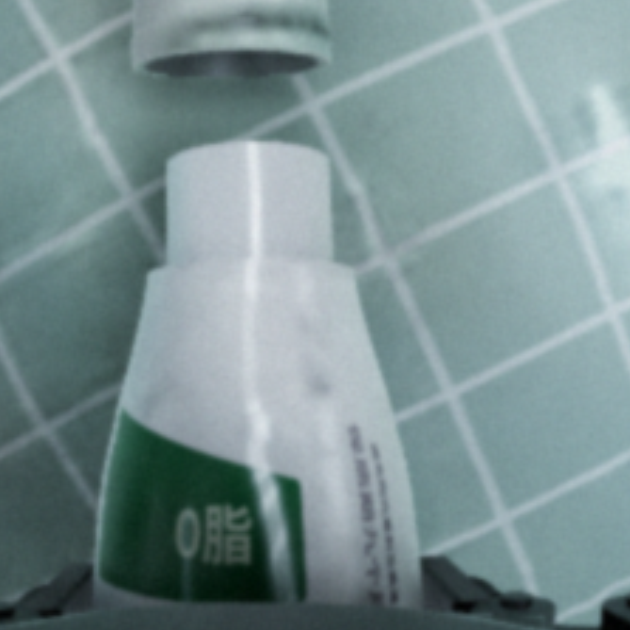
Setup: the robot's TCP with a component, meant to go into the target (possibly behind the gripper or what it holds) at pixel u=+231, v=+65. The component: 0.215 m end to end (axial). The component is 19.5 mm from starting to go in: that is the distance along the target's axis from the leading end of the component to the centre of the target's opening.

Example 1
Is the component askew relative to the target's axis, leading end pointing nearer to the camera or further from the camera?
Further

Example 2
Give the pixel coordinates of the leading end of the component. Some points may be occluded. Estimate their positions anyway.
[247, 164]

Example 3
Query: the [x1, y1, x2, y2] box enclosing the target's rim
[143, 50, 320, 77]

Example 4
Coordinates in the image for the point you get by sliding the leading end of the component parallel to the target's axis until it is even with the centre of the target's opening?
[245, 61]

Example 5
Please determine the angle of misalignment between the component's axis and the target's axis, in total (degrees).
14°
